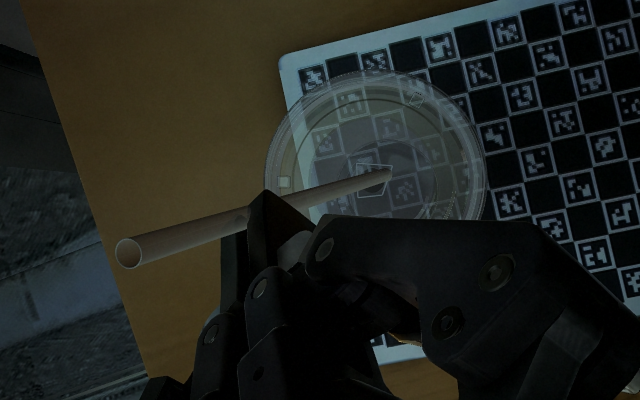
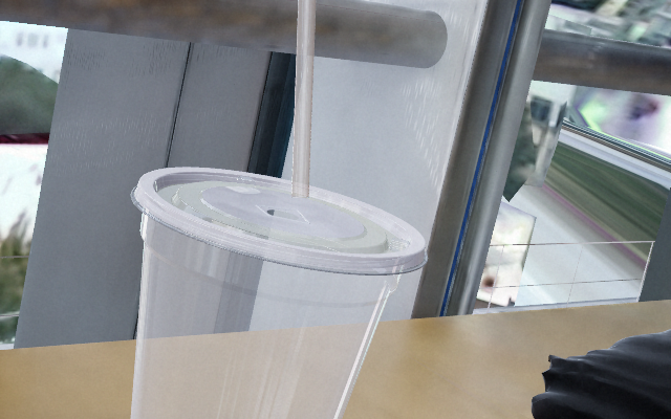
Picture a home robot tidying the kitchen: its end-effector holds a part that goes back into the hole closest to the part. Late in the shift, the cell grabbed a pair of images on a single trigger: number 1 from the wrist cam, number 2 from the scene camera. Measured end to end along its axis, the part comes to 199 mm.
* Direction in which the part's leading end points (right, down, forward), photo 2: [-0.04, 0.99, 0.10]
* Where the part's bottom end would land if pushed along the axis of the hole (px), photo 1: [386, 175]
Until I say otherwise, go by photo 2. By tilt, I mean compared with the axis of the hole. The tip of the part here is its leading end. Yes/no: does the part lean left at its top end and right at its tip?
yes
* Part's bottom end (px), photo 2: [300, 197]
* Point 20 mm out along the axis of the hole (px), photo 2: [299, 156]
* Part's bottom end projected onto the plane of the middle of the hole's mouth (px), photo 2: [295, 219]
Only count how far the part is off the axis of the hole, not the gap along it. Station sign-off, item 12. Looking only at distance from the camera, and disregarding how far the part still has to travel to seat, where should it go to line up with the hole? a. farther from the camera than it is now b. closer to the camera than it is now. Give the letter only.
a
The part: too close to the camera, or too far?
Too close
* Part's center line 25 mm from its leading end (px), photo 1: [370, 179]
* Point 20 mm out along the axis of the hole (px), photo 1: [368, 175]
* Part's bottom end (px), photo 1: [385, 174]
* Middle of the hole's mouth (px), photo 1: [372, 176]
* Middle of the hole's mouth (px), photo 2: [287, 213]
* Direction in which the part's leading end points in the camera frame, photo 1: [0.33, -0.11, 0.94]
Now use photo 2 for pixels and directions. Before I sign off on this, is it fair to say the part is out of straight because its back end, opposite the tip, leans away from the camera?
Yes
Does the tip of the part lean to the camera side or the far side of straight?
It leans to the camera side, by 7°.
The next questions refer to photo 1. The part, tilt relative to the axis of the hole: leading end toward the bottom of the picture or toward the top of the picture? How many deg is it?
6 degrees up
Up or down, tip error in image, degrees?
Up 6°
